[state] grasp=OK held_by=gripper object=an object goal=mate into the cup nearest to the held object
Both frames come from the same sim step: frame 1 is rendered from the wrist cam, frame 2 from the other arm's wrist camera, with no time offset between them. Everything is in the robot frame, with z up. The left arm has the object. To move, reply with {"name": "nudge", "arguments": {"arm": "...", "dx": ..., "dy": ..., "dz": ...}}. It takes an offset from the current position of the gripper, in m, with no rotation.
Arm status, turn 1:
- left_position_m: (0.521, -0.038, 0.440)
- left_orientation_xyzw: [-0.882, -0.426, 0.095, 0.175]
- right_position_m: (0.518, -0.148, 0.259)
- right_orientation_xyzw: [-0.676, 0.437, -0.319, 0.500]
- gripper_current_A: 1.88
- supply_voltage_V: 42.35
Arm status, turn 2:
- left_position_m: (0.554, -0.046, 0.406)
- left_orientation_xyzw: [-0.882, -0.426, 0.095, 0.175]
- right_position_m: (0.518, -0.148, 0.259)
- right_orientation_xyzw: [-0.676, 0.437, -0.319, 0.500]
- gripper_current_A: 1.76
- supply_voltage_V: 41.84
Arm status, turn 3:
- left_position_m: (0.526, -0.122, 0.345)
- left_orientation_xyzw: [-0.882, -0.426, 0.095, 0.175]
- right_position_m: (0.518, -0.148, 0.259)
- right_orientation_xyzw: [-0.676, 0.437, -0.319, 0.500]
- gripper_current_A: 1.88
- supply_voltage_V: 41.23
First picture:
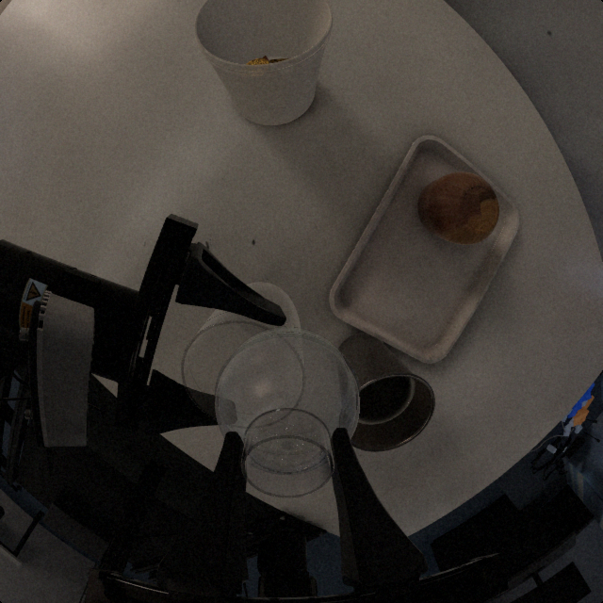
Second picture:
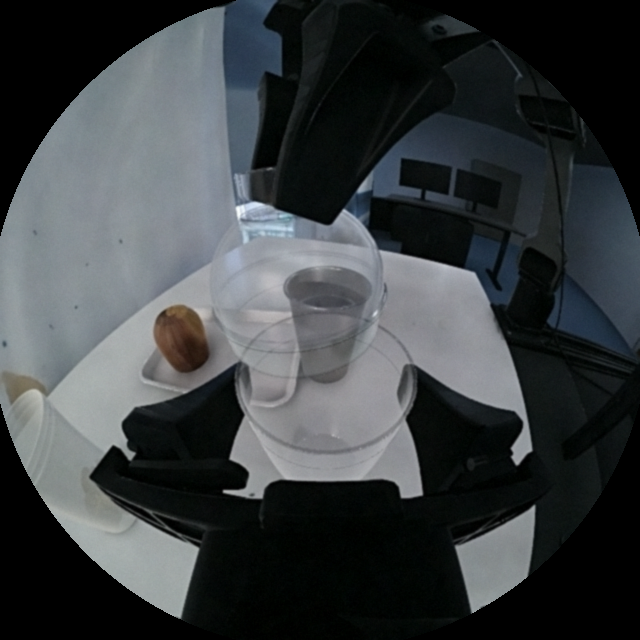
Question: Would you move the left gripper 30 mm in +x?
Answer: {"name": "nudge", "arguments": {"arm": "left", "dx": 0.030, "dy": 0.000, "dz": 0.000}}
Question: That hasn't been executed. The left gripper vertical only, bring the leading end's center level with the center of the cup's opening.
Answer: {"name": "nudge", "arguments": {"arm": "left", "dx": 0.000, "dy": 0.000, "dz": -0.007}}
